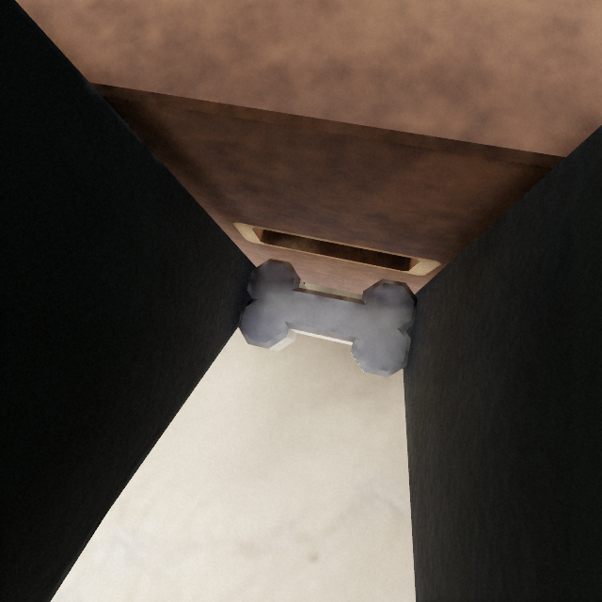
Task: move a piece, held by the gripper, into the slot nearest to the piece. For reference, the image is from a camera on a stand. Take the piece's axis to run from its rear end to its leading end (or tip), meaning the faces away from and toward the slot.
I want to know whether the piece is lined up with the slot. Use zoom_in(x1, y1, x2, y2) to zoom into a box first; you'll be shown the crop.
zoom_in(160, 160, 530, 530)
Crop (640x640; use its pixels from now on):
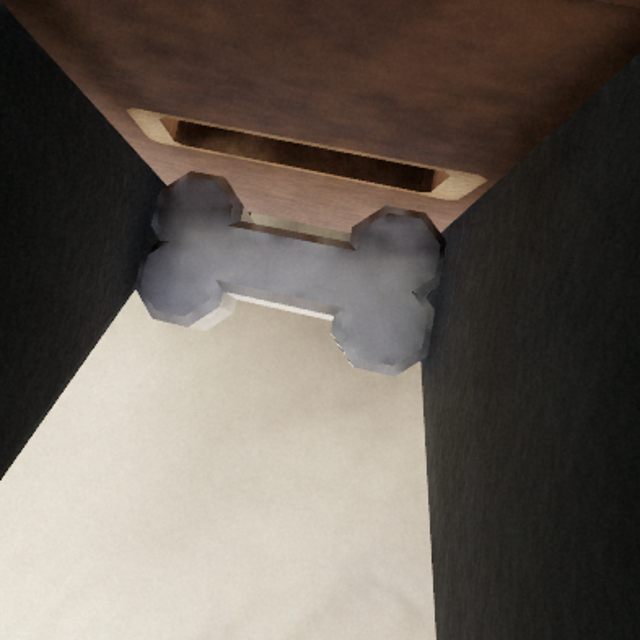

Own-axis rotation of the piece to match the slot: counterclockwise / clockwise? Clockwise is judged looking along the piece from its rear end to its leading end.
Clockwise

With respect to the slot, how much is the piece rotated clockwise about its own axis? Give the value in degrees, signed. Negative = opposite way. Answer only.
-6

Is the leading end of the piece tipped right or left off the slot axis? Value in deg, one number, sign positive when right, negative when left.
0

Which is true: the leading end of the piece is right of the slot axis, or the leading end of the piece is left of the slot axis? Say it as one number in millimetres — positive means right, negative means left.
+1.7

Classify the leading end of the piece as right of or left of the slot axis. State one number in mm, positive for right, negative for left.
+1.7

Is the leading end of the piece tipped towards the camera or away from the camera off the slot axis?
Away

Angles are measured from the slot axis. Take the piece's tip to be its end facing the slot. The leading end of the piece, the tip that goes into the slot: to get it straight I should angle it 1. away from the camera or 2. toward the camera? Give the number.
2

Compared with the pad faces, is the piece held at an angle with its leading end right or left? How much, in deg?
1° right
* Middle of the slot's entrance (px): (300, 157)
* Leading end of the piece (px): (305, 200)
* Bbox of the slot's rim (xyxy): [156, 115, 453, 193]
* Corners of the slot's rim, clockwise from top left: (156, 115), (453, 173), (428, 193), (175, 143)
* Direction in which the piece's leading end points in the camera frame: [0.23, -0.96, 0.16]
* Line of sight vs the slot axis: 75°
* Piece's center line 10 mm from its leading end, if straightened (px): (287, 285)
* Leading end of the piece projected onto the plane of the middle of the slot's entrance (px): (314, 158)
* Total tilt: 4°
